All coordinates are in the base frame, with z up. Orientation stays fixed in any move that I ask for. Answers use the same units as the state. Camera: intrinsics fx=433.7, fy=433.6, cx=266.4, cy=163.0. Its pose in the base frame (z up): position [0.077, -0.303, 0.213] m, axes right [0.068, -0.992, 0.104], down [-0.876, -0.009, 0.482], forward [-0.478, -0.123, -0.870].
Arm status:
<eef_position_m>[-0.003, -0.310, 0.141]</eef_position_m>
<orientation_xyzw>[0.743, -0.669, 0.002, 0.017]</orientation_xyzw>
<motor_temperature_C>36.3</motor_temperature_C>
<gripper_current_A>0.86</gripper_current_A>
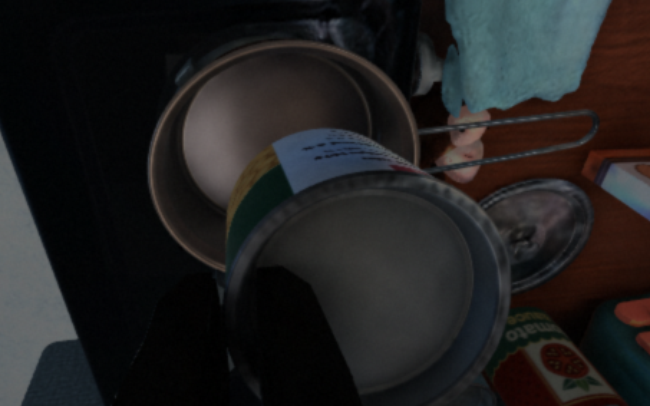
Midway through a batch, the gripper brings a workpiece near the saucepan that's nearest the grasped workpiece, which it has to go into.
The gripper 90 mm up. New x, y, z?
[-0.003, -0.310, 0.231]

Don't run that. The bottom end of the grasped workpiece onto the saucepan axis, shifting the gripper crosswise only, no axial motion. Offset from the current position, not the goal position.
[0.011, 0.012, 0.000]
